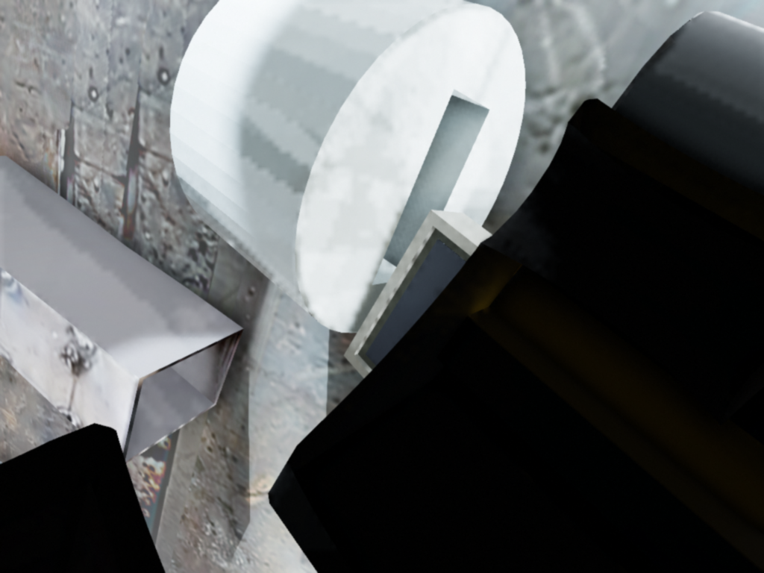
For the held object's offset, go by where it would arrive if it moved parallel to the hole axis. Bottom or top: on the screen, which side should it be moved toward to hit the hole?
top

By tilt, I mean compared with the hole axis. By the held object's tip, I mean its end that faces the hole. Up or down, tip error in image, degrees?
Up 7°

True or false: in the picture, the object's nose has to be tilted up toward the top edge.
False

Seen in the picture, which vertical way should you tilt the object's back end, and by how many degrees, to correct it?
Up, 7°

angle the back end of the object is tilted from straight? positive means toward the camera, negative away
-2°

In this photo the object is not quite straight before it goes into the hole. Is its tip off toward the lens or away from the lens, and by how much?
Toward the lens, 2°

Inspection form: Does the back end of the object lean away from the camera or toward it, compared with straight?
The back end leans 2° away from the camera.
